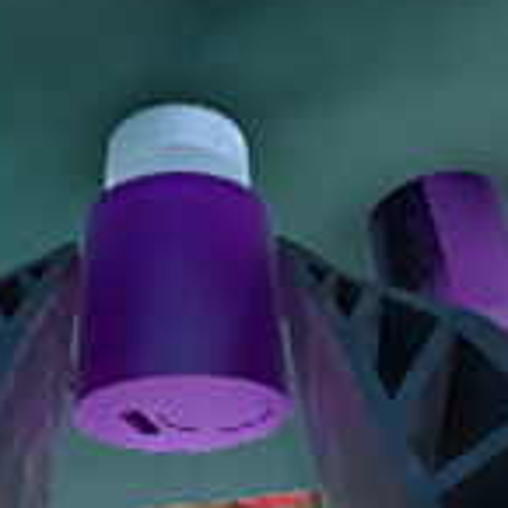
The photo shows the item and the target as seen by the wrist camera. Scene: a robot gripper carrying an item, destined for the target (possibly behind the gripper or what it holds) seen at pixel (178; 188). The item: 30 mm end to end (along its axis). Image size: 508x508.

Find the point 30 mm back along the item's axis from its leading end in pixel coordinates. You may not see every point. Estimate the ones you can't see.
[182, 417]
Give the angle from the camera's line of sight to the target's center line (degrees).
49°
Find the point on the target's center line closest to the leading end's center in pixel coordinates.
[180, 247]
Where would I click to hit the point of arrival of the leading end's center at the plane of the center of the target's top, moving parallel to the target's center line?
[175, 167]
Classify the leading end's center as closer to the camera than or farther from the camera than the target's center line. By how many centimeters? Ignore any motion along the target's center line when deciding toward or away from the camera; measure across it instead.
Closer, 0.51 cm
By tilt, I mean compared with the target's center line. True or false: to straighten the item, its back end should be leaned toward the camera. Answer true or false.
true
